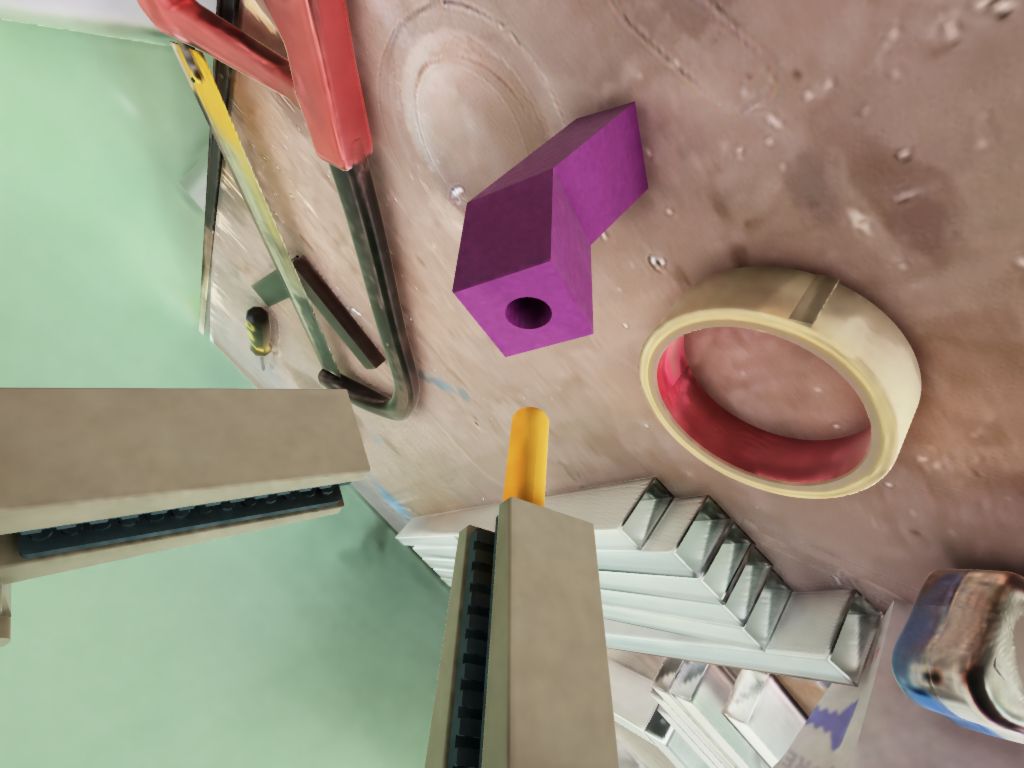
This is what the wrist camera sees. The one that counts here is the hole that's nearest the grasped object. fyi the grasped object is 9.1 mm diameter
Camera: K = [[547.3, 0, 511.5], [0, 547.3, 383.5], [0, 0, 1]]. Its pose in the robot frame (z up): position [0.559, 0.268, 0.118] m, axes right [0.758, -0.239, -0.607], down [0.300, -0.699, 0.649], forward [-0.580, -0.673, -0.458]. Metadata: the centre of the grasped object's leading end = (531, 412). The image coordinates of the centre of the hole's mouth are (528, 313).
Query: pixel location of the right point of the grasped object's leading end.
(547, 413)

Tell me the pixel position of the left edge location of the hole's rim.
(504, 312)

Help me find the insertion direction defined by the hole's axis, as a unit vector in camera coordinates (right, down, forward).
[0.06, -0.82, 0.57]

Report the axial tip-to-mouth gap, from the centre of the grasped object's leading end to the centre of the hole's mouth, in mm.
29.7 mm

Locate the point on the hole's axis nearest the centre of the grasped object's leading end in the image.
(523, 405)

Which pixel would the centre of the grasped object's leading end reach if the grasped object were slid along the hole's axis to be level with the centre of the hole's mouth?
(535, 321)

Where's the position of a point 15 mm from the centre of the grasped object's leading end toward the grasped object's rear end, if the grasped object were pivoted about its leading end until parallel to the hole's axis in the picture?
(528, 467)

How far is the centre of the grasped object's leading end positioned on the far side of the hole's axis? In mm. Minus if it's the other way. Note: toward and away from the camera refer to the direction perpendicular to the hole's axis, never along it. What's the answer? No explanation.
3.0

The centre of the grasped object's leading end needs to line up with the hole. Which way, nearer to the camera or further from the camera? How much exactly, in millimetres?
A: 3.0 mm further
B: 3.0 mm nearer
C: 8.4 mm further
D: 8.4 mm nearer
B

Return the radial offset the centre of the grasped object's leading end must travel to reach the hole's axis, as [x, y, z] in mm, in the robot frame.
[-0.6, 3.4, 1.1]

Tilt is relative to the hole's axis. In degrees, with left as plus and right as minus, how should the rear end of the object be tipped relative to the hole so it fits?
-2°

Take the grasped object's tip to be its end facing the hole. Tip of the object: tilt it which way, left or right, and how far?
2° to the left

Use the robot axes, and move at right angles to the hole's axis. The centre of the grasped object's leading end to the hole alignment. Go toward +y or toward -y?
+y

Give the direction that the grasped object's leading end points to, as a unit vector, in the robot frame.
[-0.53, 0.07, -0.84]

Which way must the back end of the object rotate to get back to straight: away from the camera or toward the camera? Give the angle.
Away from the camera, 6°
